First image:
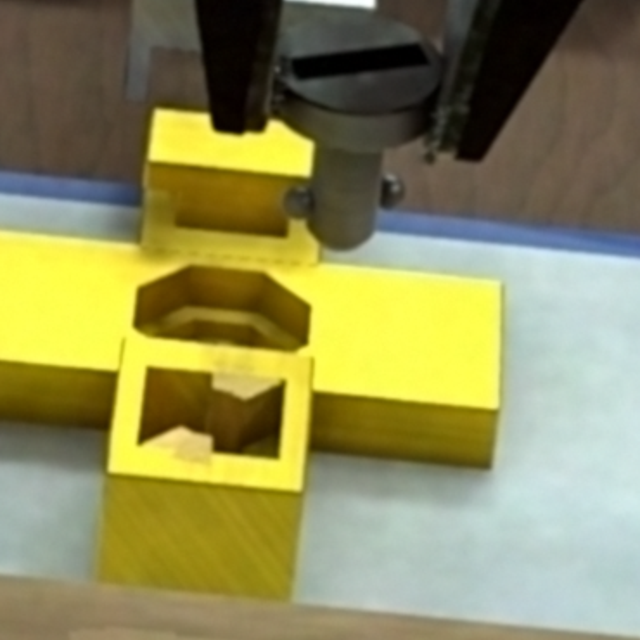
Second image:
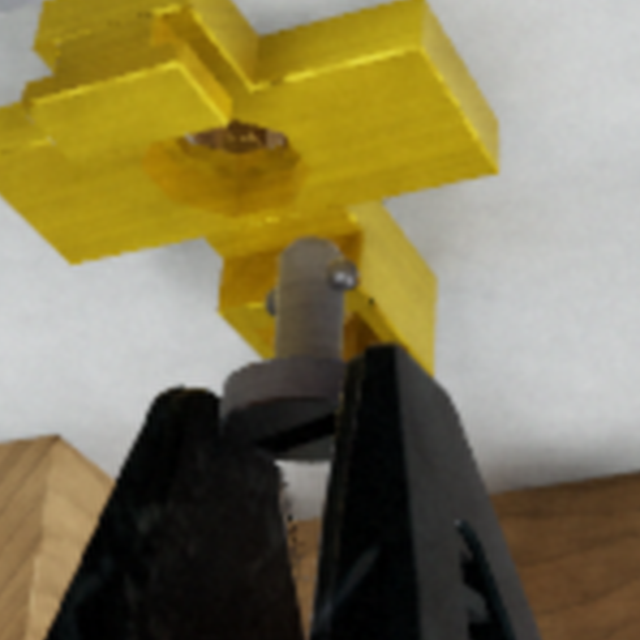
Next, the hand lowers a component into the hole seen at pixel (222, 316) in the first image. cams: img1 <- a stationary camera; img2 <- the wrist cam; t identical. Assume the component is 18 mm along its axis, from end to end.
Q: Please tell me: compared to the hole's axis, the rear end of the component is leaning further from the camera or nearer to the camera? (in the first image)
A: nearer
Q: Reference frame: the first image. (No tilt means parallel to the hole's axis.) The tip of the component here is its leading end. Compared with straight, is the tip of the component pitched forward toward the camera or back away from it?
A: The tip is pitched back away from the camera.
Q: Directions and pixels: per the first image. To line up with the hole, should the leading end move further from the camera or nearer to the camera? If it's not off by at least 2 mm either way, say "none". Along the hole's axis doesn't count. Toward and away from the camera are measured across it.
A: none
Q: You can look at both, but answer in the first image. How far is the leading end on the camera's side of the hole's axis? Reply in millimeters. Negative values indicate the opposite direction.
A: 1
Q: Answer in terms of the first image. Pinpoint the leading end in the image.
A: (339,238)
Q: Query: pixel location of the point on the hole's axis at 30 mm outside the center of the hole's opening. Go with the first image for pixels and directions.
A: (252,13)
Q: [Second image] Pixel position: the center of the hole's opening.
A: (225,168)
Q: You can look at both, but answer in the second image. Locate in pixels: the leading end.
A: (312,245)
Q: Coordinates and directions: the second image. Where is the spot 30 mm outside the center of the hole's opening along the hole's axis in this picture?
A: (193,452)
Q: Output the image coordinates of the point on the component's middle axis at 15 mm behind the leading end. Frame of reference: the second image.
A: (306,398)
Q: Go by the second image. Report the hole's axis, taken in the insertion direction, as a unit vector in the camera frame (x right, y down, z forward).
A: [0.06, -0.82, 0.57]
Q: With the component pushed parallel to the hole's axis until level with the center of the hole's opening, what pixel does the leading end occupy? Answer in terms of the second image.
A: (319,157)
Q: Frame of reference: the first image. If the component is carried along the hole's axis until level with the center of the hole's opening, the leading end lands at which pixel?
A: (328,336)
